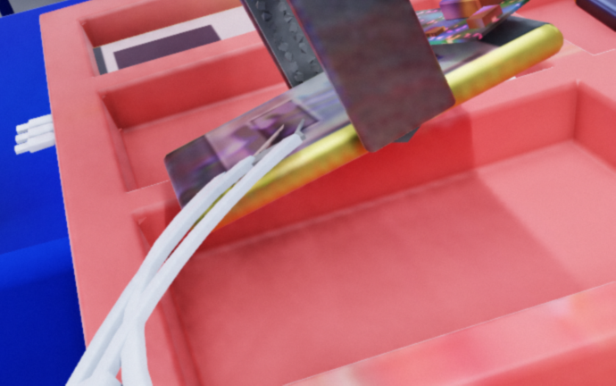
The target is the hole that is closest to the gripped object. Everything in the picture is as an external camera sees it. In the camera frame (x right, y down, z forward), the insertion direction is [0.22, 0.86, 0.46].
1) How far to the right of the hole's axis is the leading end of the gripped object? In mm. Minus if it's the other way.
-19.0
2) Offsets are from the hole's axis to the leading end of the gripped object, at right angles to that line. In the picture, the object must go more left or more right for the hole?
More right
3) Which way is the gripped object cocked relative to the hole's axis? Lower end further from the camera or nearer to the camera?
nearer
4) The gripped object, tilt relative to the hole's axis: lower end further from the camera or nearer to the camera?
nearer
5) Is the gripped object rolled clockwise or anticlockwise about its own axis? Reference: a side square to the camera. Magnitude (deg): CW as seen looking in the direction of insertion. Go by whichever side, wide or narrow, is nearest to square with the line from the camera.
12° anticlockwise
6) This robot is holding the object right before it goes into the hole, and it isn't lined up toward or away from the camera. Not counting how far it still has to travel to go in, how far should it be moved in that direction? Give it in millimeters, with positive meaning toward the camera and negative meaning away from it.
+12.6 mm
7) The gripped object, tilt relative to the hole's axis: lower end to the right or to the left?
right
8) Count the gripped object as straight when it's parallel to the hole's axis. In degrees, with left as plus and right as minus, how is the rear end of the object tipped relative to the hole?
+16°
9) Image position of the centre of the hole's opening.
(422, 216)
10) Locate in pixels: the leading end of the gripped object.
(347, 124)
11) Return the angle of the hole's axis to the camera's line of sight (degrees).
52
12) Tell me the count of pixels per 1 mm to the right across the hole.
3.5
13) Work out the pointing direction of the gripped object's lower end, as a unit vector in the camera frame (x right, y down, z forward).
[0.45, 0.86, 0.23]
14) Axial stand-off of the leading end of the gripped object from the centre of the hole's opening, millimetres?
26.8 mm
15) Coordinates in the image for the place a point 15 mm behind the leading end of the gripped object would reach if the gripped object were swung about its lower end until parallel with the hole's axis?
(341, 81)
